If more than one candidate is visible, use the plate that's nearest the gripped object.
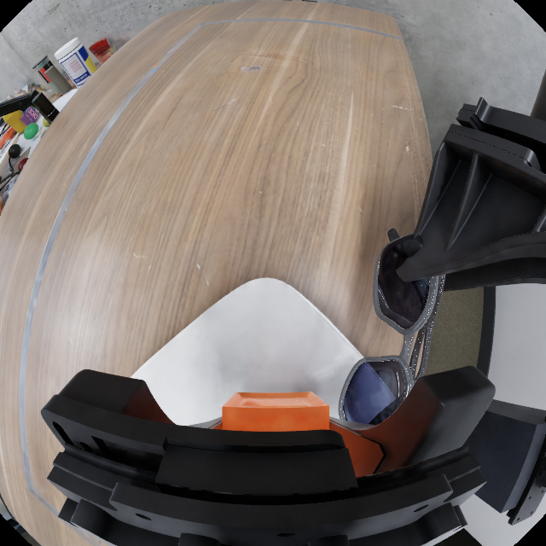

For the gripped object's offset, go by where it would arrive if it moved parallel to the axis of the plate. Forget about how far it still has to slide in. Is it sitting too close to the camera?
Yes
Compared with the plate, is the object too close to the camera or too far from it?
Too close
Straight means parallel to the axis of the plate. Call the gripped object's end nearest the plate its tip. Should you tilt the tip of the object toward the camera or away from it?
toward
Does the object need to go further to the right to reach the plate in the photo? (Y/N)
N
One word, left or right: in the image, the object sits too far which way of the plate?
right
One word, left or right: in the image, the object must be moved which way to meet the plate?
left
